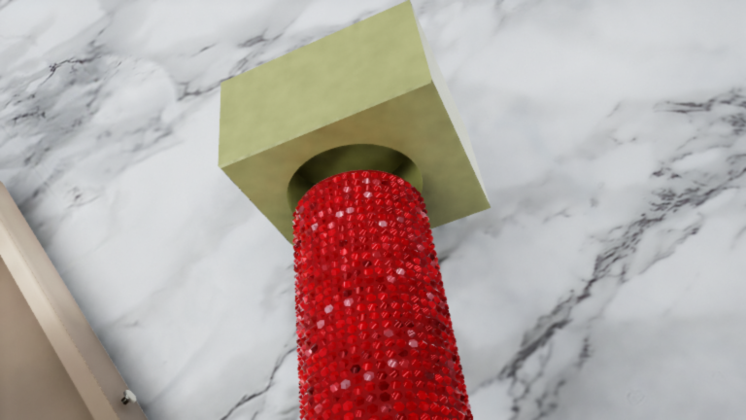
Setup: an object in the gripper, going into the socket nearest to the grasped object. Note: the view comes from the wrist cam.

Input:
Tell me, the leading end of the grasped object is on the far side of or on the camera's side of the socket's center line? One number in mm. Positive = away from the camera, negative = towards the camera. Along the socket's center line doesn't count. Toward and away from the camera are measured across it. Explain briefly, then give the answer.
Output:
Leading end at x=358, y=211, socket at x=355, y=193
Gap along the axis ≈ 5.4 mm
Pushed straight in, it lands at x=356, y=197
Its miss has a component of 4.8 px away from the camera
Scale that way ≈ 2.18 px/mm
Offset = 4.8 / 2.18 = 2.2 mm
So: 2.2

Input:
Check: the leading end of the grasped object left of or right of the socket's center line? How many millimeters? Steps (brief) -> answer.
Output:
Leading end at x=358, y=211, socket at x=355, y=193
Gap along the axis ≈ 5.4 mm
Pushed straight in, it lands at x=356, y=197
Its miss has a component of 0.7 px right
Scale that way ≈ 3.33 px/mm
Offset = 0.7 / 3.33 = 0.2 mm
So: 0.2 mm right

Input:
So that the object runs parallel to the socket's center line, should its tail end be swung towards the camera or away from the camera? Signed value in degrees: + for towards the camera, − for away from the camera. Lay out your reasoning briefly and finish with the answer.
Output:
If it were straight, the object would be seen about 51° from end-on
It's seen about 50° from end-on
Its tail end leans 51 - 50 = 1° towards the camera, so its leading end points away from the camera
So: -1
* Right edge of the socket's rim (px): x=422, y=183
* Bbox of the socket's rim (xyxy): [287, 144, 422, 234]
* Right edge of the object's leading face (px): x=422, y=202
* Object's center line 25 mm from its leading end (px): x=367, y=281
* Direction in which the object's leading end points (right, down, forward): [-0.11, -0.76, 0.64]
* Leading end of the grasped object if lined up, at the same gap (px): x=357, y=206
